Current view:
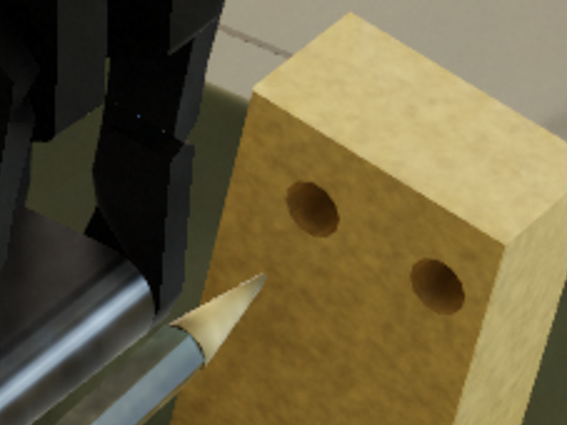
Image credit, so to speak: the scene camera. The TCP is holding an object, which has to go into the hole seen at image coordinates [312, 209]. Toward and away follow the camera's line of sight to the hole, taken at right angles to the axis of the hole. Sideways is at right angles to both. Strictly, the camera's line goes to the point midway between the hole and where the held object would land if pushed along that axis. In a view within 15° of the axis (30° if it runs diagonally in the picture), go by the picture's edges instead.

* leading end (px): [264, 276]
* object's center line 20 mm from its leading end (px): [164, 367]
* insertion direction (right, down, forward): [0.54, -0.45, 0.71]
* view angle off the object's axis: 53°
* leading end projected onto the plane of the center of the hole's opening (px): [353, 202]
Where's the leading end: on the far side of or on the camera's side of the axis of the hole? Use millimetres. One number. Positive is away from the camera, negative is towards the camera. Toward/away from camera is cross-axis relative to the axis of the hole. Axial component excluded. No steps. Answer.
-6.5
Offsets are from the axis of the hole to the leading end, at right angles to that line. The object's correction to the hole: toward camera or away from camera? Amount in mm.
Away from camera, 6.5 mm.
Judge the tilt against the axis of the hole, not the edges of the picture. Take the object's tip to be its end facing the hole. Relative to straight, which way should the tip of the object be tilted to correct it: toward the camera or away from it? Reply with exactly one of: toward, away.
away
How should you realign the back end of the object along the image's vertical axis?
Tilt it up
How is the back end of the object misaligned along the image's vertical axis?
Tilted down
